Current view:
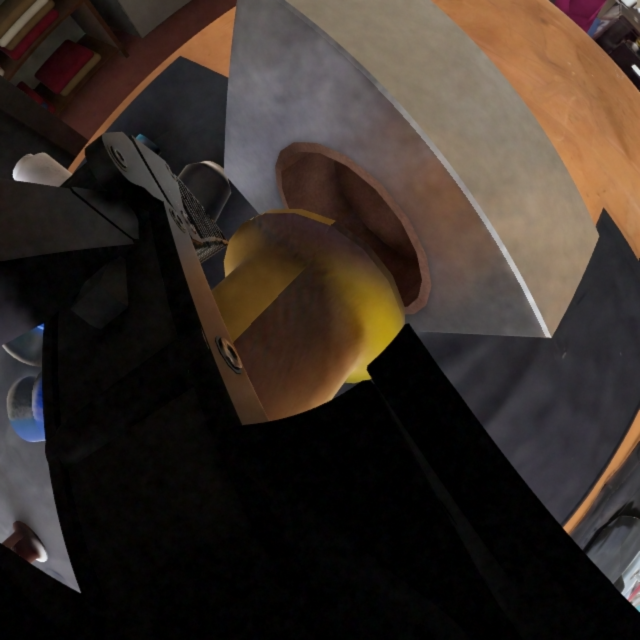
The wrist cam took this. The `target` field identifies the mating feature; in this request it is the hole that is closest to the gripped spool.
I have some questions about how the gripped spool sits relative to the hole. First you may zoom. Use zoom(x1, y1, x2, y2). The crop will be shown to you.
zoom(160, 60, 520, 420)
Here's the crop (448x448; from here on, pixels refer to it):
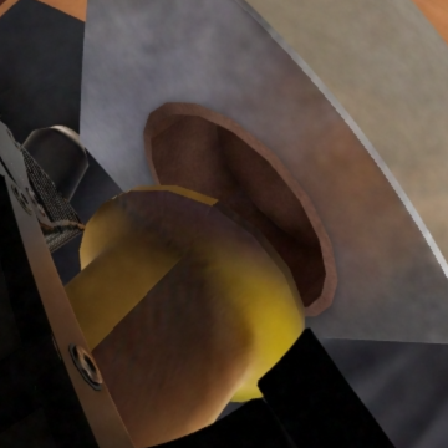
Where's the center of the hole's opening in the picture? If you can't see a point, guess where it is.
(229, 218)
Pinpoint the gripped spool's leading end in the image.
(183, 304)
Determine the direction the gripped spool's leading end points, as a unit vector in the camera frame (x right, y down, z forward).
[0.48, -0.59, 0.65]
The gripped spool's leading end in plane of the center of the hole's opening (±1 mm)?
No
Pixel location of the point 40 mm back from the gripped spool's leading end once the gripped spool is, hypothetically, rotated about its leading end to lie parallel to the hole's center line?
(93, 386)
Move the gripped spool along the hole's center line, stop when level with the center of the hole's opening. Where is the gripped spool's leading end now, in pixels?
(251, 243)
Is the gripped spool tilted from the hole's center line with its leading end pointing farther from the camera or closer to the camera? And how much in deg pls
Farther, 29°
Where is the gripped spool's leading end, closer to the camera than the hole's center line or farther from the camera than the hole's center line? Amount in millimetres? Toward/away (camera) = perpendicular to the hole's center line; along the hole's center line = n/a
Closer, 0.6 mm
